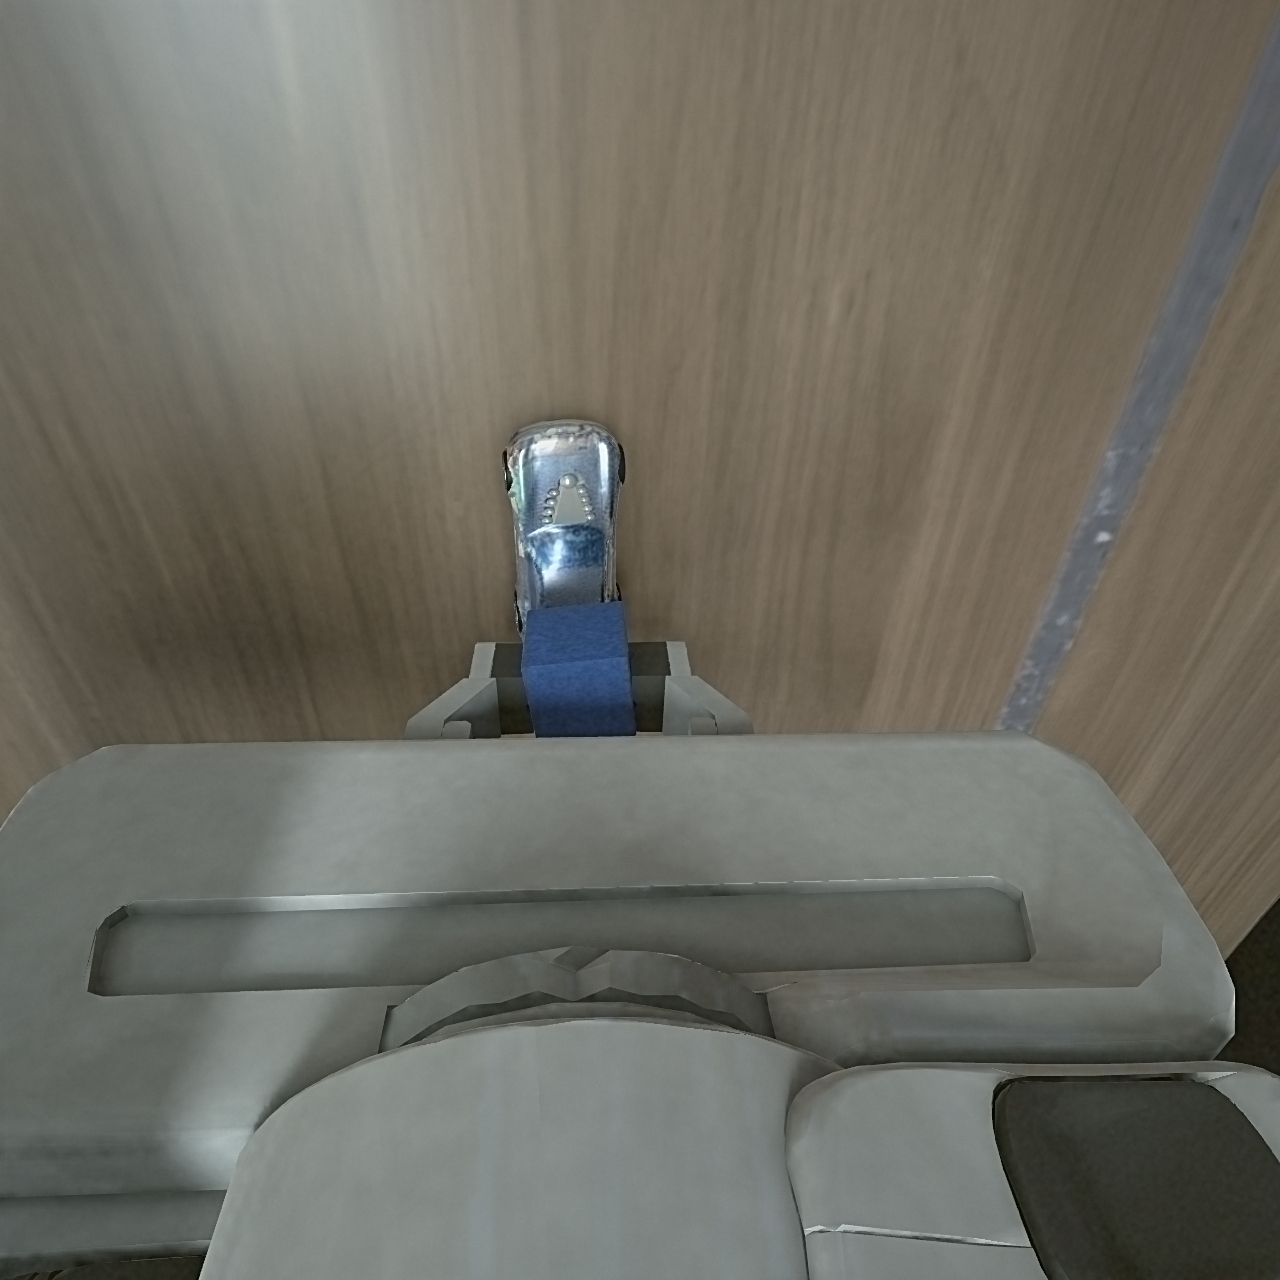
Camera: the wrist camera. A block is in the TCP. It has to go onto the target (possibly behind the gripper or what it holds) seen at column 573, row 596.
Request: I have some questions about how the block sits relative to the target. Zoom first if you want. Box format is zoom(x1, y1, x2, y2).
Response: zoom(480, 530, 700, 750)
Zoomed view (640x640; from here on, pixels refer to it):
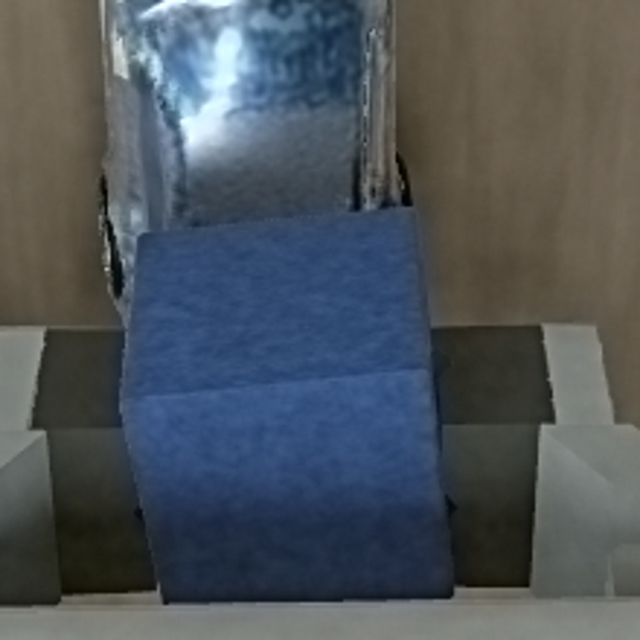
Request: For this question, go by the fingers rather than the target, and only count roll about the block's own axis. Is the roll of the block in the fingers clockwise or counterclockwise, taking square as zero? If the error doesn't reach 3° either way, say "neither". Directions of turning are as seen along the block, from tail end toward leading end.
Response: Counterclockwise
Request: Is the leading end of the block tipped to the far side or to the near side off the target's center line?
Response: Far side
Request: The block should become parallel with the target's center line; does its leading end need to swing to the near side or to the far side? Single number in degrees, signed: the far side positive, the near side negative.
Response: -3
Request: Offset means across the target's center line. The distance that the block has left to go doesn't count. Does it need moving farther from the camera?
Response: Yes.
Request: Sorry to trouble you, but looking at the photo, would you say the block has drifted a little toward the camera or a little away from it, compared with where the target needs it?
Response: toward
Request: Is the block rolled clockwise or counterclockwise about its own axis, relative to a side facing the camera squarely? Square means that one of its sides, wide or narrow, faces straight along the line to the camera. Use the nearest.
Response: Counterclockwise
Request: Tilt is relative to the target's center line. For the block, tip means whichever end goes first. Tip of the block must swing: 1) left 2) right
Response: 1
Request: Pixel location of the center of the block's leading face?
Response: [293, 330]
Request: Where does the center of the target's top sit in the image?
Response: [270, 192]
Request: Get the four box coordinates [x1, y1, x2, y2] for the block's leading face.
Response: [135, 202, 441, 449]
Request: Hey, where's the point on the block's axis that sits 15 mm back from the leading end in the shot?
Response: [293, 432]
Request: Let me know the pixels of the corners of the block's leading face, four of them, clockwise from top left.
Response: [135, 230], [416, 202], [441, 422], [179, 449]
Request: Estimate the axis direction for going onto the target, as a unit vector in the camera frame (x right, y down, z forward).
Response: [-0.22, -0.59, 0.78]
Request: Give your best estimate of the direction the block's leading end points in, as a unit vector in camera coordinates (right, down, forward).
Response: [-0.06, -0.58, 0.81]
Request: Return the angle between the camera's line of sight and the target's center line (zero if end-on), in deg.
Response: 35°
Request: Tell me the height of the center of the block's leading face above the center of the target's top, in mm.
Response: 26 mm
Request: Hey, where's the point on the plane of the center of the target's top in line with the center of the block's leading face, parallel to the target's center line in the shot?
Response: [252, 176]
